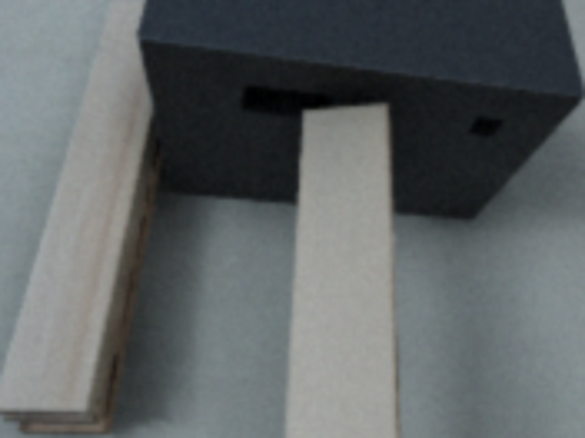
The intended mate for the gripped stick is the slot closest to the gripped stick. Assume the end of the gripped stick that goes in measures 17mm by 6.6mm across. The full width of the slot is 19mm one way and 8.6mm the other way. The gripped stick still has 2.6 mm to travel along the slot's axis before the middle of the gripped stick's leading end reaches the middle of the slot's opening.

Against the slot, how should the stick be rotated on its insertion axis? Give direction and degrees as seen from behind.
Clockwise 18.8°
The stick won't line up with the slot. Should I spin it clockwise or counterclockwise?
Spin it 18.8° clockwise.
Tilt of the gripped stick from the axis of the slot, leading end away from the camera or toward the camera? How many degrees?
away, 0.2°
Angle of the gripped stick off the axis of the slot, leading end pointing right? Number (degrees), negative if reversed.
0.3
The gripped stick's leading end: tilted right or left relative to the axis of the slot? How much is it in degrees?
right, 0.3°
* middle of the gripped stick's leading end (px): [347, 115]
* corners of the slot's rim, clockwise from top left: [242, 84], [338, 96], [331, 121], [241, 110]
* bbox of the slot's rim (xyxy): [241, 84, 338, 121]
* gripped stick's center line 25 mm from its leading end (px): [345, 226]
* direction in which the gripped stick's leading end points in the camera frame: [0.02, -0.89, 0.46]
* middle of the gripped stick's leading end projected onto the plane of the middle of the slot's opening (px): [347, 105]
